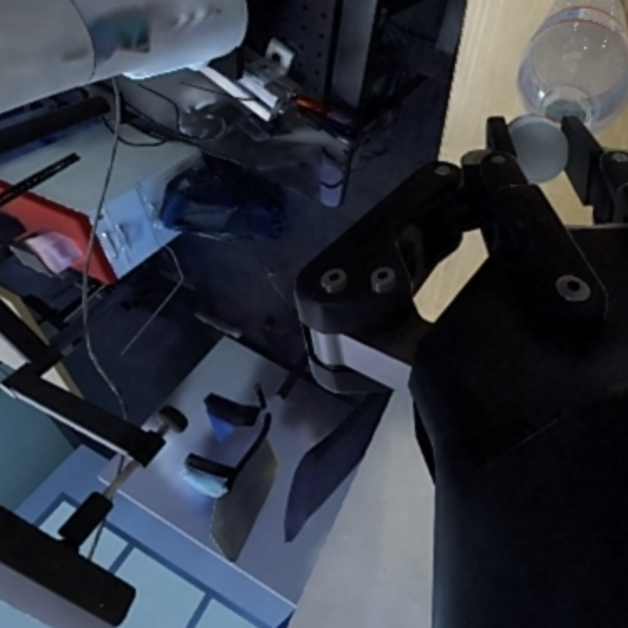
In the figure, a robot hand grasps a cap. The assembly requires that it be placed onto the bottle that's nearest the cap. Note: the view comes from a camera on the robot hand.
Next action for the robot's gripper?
Swing the cap's back end 16 degrees left and 19 degrees farther from the camera, pivoting on its leading end. Shift the cap 11.0 mm right and 9.1 mm closer to the camera. Then slide it straight on.
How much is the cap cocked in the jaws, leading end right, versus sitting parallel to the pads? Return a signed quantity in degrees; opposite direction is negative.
0
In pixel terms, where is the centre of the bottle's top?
(564, 118)
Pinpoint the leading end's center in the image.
(530, 145)
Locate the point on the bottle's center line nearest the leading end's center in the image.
(560, 135)
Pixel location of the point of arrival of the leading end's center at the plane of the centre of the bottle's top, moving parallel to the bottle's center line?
(536, 129)
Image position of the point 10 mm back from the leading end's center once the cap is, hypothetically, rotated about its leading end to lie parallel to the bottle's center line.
(526, 157)
